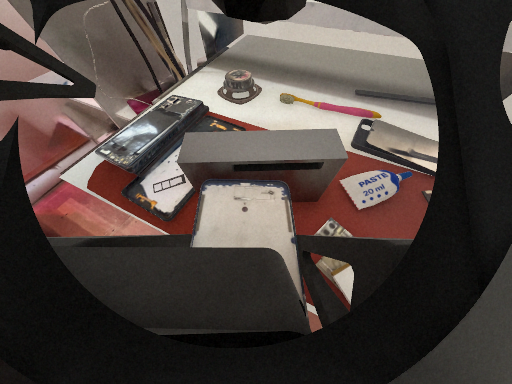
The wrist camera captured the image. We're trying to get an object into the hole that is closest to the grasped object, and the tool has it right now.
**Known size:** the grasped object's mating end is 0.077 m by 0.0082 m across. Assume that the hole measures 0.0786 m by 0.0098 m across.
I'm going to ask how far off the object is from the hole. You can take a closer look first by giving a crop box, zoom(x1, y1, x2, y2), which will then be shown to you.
zoom(140, 60, 420, 340)
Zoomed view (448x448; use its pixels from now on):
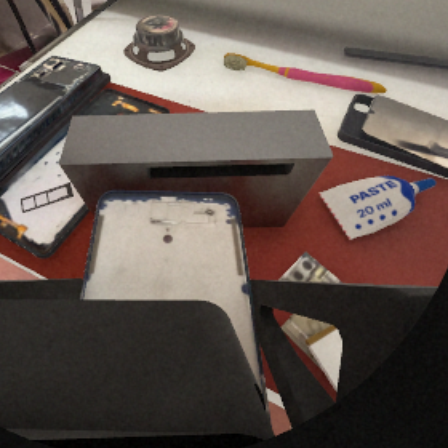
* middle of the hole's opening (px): (219, 171)
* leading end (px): (169, 194)
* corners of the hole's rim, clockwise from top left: (145, 167), (295, 163), (289, 174), (148, 178)
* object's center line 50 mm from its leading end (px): (168, 282)
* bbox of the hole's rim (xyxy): [145, 163, 295, 178]
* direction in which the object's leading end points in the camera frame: [-0.02, -0.86, 0.51]
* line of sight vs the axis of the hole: 52°
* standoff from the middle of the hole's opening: 6.3 mm
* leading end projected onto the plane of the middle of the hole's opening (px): (169, 185)
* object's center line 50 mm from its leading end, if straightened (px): (168, 282)
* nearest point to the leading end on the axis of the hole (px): (220, 180)

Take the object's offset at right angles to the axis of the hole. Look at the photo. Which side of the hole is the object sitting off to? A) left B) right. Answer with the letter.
A

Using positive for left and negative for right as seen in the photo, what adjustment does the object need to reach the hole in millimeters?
-28.3 mm

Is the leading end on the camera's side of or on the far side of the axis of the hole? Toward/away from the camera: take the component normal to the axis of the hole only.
far side

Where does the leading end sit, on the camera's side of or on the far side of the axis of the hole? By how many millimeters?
far side, 11.0 mm

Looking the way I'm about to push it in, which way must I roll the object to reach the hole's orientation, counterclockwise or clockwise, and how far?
Counterclockwise, 5°.

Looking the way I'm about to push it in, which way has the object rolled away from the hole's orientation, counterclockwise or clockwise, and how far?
Clockwise, 5°.

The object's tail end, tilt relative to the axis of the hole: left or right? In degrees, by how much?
0°
